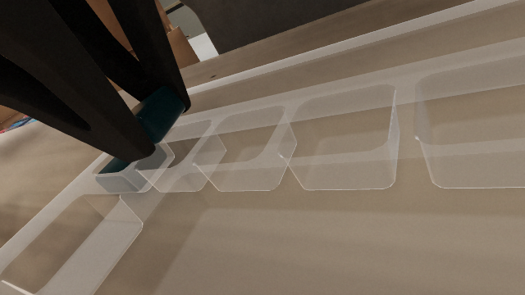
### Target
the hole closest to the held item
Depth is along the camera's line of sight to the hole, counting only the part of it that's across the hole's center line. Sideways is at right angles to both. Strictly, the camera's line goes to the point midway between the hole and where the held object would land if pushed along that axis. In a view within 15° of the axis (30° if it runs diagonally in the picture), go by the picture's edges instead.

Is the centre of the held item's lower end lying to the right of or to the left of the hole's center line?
Left

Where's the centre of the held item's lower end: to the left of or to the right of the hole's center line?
Left

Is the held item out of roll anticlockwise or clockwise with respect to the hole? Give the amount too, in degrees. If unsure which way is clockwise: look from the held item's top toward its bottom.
Anticlockwise, 9 degrees

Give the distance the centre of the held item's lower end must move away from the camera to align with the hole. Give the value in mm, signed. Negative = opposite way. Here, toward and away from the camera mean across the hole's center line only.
-2

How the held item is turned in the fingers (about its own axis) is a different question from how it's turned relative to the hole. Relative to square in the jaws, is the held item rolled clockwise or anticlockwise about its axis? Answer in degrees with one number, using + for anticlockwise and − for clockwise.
11

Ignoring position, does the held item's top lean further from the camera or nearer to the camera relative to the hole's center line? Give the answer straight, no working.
Further

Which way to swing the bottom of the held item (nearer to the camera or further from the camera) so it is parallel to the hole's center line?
Further

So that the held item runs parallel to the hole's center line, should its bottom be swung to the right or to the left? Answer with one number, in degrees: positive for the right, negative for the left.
-8

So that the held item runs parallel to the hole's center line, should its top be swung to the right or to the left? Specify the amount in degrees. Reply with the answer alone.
Right, 8 degrees

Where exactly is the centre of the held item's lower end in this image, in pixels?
(158, 133)

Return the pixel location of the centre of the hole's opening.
(173, 144)

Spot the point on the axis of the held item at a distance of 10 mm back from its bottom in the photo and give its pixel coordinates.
(134, 110)

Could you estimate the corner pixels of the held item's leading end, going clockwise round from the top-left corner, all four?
(155, 125), (191, 103), (161, 143), (124, 164)

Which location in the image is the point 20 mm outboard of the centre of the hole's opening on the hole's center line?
(132, 93)

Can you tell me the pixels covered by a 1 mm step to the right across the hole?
3.1

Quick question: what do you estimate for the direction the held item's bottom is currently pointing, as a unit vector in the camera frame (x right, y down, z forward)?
[0.59, 0.68, 0.44]

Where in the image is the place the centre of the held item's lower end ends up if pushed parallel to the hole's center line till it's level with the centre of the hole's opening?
(167, 145)

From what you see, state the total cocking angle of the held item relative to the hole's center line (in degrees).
10 degrees
